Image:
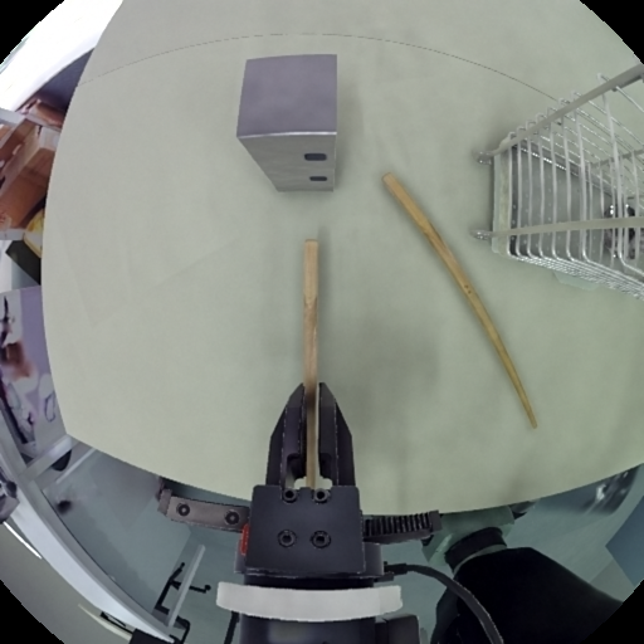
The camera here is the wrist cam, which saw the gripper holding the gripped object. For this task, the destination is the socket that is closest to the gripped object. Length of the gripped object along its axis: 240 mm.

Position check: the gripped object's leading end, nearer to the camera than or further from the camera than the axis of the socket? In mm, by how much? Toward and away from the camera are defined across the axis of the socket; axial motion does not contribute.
Can't tell exactly from this view: somewhere between 4.0 mm nearer and 6.0 mm further. I'd look again from closer, or from another side.
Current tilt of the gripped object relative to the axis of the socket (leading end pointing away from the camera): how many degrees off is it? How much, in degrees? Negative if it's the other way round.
1.2
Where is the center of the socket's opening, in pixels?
[318, 178]
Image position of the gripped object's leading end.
[311, 239]
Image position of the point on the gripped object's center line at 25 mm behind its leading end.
[310, 286]
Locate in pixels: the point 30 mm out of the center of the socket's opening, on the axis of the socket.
[317, 233]
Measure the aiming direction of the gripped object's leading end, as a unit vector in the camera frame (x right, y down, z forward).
[0.01, -0.98, -0.19]
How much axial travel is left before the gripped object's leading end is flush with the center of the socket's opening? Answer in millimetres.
33.4 mm
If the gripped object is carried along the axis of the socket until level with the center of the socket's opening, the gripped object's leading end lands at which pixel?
[312, 179]
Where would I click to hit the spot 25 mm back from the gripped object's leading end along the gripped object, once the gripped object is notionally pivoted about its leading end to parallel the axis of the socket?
[310, 286]
